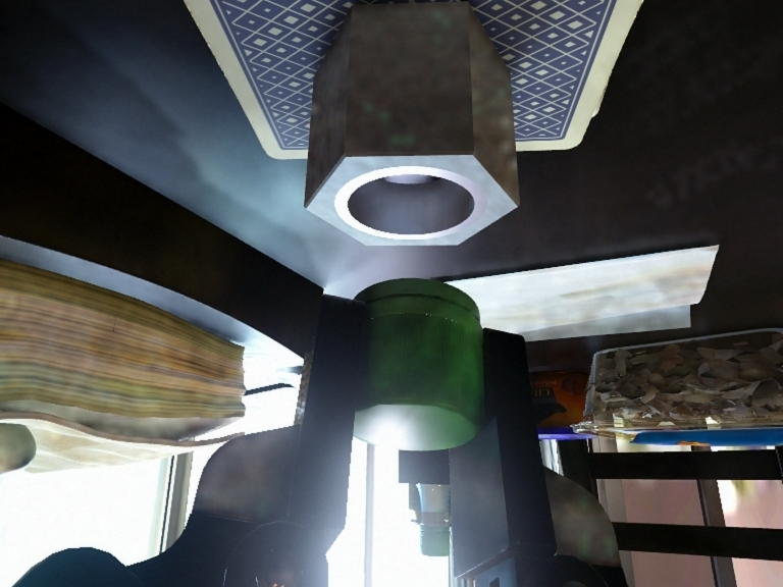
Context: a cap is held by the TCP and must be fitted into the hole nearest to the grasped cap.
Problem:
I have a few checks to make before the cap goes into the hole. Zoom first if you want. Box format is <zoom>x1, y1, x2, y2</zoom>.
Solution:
<zoom>210, 70, 650, 510</zoom>
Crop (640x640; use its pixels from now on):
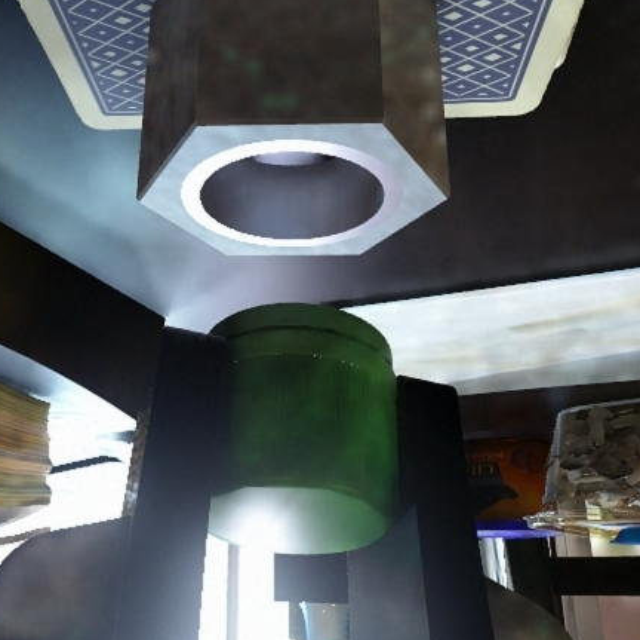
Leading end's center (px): [296, 357]
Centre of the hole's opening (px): [291, 200]
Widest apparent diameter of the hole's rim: 185 px
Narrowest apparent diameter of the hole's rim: 89 px
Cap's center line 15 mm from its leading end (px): [292, 462]
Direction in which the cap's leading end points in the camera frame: [0.06, -0.83, 0.56]
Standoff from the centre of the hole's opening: 24.2 mm
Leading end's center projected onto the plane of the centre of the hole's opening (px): [296, 193]
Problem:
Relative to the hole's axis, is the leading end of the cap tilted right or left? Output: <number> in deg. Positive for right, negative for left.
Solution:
+1.9
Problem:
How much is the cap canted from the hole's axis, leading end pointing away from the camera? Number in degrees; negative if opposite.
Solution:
+15.5
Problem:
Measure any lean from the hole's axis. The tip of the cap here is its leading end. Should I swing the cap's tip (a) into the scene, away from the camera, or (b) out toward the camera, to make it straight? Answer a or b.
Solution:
b
